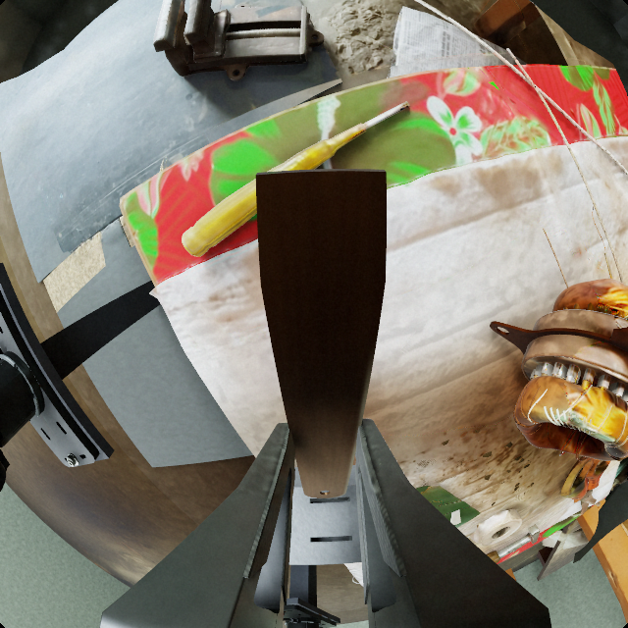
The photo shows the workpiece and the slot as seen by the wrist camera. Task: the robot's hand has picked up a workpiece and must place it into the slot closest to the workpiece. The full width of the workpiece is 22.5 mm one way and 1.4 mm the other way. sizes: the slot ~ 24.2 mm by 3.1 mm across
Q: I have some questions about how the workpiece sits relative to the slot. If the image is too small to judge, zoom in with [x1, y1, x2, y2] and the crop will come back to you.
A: [270, 430, 380, 540]
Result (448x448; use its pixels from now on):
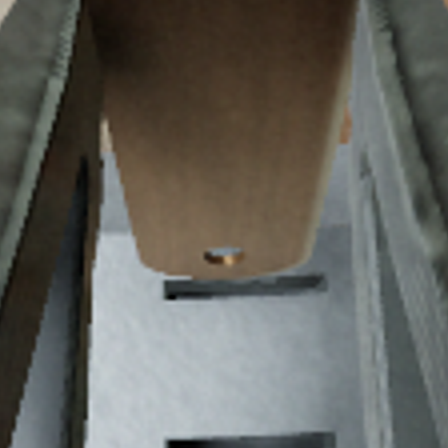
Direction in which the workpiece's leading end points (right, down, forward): [0.03, 0.75, 0.66]
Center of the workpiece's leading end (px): (225, 274)

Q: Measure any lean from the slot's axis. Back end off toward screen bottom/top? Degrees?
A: Toward screen top, 7°
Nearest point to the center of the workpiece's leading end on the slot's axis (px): (246, 278)
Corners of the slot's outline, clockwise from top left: (162, 280), (326, 273), (327, 292), (162, 299)
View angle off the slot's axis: 7 degrees
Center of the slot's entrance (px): (244, 287)
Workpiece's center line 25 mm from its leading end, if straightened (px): (227, 248)
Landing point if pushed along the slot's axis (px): (224, 283)

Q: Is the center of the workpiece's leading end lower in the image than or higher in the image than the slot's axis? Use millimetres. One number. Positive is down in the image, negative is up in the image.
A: -0.7

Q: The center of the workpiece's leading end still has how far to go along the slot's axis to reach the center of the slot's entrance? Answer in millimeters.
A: Can't tell exactly when looking along the axis: probably 0 to 15 mm. A look from the side would help.

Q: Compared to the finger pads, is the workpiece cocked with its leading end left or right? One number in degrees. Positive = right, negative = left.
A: 0

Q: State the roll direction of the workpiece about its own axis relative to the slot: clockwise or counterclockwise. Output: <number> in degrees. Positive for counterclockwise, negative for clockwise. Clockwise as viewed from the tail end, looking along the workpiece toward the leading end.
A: -1
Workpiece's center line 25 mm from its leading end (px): (225, 226)
